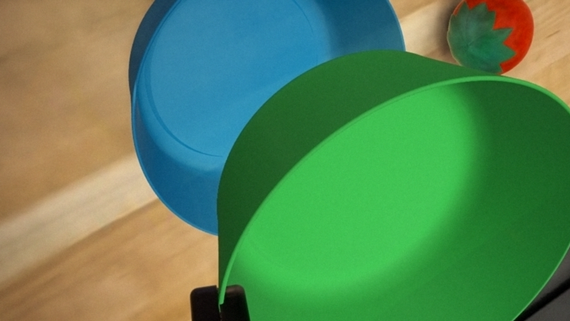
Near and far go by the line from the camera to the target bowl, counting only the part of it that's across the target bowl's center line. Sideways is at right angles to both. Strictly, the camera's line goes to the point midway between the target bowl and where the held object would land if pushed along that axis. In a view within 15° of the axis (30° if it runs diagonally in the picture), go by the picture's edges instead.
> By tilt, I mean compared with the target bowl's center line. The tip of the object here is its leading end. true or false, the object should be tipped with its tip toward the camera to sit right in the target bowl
true
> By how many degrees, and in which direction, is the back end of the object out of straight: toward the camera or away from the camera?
2°, toward the camera
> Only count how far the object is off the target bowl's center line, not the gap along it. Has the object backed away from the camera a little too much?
Yes
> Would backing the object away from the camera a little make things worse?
Yes
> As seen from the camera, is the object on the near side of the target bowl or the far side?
far
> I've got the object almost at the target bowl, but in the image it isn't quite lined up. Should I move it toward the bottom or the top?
top
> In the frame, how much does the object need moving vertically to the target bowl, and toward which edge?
6.1 mm, toward the top edge
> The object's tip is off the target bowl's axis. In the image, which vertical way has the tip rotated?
Up
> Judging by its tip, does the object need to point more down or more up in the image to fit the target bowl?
down
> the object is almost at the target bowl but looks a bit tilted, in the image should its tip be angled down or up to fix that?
its tip should be angled down.
